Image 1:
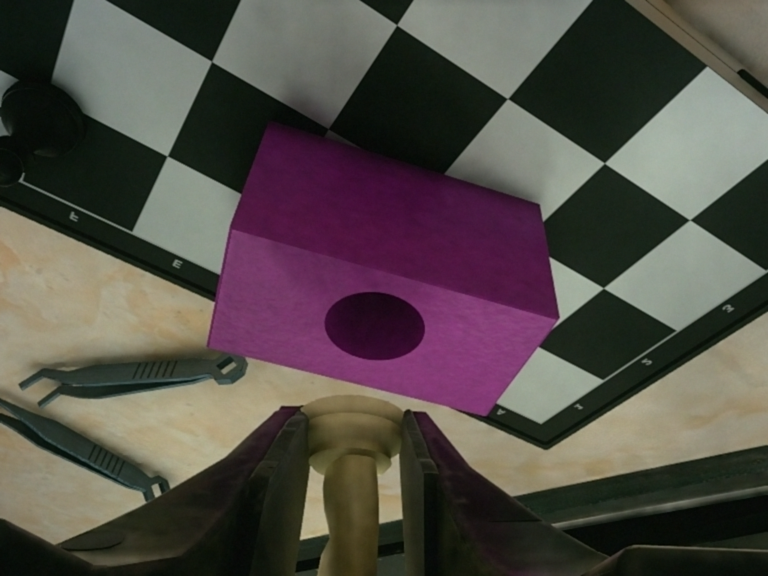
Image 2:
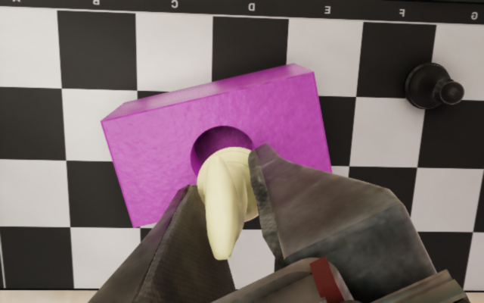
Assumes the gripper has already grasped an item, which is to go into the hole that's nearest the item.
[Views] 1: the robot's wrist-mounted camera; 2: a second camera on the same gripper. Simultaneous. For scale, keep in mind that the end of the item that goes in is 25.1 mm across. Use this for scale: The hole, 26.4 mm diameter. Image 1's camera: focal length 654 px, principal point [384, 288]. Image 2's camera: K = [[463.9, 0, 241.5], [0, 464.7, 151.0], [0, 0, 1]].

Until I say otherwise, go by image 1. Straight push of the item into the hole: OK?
No. Swing the item's rear end 4 deg to the left and 11 deg nearer to the camera, pivoting on its leading end. Shift the item 3.0 mm to the right and 2.1 mm further from the camera. Then slide it straight in.
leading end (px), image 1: [352, 417]
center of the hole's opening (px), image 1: [374, 328]
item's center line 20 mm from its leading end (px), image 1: [348, 506]
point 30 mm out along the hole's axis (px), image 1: [364, 424]
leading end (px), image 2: [235, 183]
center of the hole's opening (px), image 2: [223, 158]
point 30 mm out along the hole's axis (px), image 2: [224, 182]
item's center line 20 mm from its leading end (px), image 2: [228, 196]
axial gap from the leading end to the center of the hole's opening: 29.9 mm
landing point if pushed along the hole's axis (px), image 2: [232, 159]
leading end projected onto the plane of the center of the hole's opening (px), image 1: [363, 321]

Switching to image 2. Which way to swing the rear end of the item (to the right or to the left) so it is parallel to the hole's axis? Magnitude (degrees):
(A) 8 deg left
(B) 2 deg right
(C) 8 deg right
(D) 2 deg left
C

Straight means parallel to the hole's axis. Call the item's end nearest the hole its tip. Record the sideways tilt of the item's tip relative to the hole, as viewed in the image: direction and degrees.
Right, 8°

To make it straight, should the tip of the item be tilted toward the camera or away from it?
The tip should be tilted 9° toward the camera.

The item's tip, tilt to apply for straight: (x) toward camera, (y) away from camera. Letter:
x
